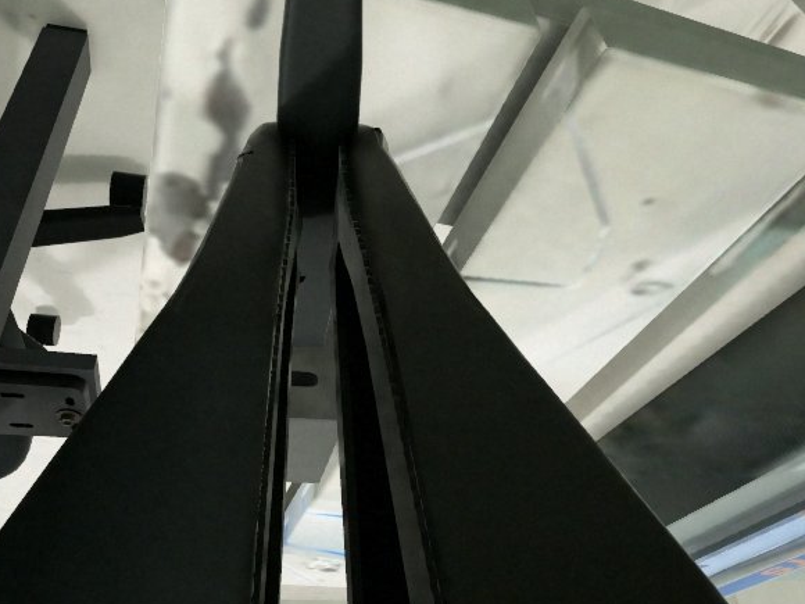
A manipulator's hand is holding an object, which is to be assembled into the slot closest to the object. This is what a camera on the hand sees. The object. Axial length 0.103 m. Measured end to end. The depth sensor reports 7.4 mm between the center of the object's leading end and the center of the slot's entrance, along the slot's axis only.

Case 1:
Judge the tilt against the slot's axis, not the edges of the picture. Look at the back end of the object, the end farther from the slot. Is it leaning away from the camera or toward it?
Toward it
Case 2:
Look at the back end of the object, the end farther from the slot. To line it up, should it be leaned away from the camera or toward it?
Away
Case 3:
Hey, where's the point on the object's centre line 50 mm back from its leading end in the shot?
(313,164)
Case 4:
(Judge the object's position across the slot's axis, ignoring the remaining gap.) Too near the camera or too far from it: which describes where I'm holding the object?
Too far from it.
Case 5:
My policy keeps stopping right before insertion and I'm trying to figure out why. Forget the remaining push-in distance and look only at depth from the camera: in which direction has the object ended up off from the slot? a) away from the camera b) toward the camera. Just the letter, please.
a
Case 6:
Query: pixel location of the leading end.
(305,342)
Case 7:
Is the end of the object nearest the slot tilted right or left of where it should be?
right
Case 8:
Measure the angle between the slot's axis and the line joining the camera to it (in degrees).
34°
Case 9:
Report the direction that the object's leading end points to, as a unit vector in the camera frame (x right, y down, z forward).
[-0.06, 0.51, 0.86]
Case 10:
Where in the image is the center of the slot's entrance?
(293,378)
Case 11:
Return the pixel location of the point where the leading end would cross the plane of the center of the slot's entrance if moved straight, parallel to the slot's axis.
(299,363)
